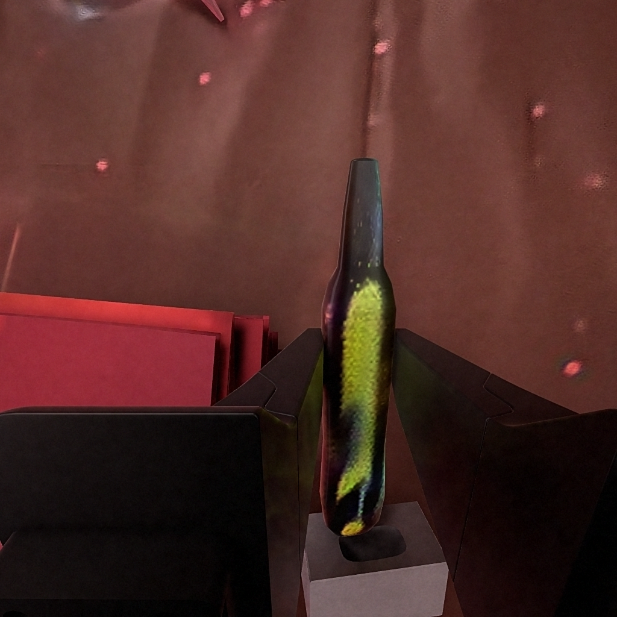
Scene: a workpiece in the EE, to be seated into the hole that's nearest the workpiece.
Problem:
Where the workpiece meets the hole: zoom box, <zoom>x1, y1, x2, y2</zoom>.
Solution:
<zoom>190, 277, 530, 617</zoom>
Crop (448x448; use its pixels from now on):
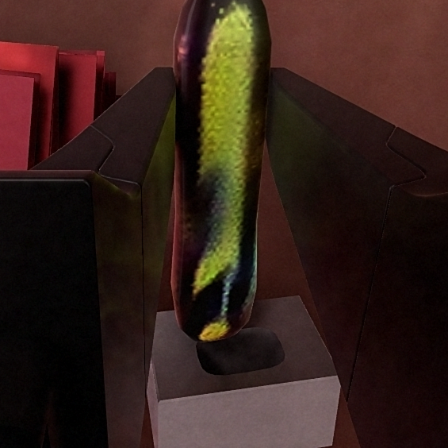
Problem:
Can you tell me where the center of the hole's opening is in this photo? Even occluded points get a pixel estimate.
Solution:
(240, 350)
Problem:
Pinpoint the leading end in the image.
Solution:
(211, 333)
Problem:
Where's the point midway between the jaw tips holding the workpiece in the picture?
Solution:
(208, 91)
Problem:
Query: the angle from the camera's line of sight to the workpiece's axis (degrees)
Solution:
41 deg
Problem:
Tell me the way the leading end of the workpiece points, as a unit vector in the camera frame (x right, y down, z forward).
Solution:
[0.01, 0.93, 0.36]
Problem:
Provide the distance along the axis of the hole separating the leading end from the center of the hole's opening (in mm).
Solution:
3.7 mm
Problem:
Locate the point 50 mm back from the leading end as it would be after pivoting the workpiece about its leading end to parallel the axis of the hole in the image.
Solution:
(218, 151)
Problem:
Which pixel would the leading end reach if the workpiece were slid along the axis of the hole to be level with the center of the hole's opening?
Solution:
(210, 345)
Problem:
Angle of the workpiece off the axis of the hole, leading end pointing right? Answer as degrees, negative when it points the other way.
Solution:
0
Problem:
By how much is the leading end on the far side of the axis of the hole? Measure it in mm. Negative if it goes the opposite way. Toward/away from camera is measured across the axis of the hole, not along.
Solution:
0.2
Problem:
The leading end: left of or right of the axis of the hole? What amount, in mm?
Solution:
Left, 7.1 mm
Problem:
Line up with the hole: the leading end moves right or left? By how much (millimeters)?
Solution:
Right, 7.1 mm
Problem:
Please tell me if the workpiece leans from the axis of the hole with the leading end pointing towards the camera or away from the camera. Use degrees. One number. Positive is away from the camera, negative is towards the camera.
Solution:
3
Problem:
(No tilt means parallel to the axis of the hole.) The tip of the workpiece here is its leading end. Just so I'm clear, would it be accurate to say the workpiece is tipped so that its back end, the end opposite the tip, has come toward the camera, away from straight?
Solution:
Yes
